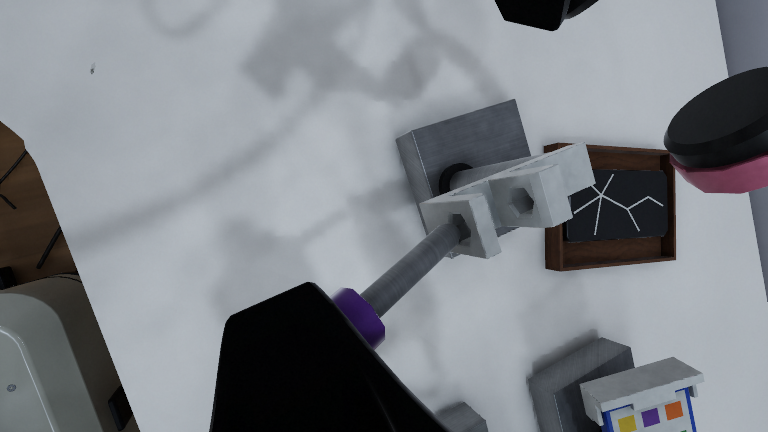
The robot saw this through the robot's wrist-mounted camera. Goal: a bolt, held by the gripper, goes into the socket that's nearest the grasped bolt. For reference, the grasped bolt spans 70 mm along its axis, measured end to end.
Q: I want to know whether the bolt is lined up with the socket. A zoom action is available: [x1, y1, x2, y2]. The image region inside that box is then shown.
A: [380, 160, 510, 290]
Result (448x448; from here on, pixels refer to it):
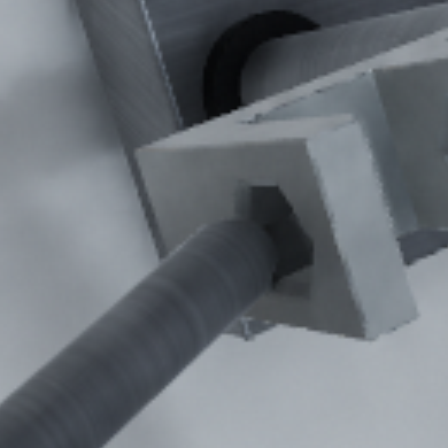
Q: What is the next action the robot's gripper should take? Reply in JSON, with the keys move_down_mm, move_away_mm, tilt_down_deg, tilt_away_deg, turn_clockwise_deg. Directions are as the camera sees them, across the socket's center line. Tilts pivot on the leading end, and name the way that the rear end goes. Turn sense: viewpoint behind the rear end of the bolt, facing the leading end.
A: {"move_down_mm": 0.3, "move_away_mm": -0.1, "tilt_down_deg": -15, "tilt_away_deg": 8, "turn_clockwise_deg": 0}
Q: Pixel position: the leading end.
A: [252, 242]
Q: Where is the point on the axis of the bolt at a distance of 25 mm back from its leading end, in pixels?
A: [62, 415]
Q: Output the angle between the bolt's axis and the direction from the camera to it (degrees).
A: 55°
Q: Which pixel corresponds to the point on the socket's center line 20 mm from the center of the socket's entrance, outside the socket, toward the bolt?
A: [78, 321]
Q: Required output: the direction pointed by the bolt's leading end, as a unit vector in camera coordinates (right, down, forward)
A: [0.70, -0.53, 0.48]
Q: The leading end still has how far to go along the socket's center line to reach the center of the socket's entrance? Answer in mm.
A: 1.9 mm
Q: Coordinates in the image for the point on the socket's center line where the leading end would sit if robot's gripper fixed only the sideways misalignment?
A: [254, 244]
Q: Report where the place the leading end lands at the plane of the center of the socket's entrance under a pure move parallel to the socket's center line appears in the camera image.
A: [269, 234]
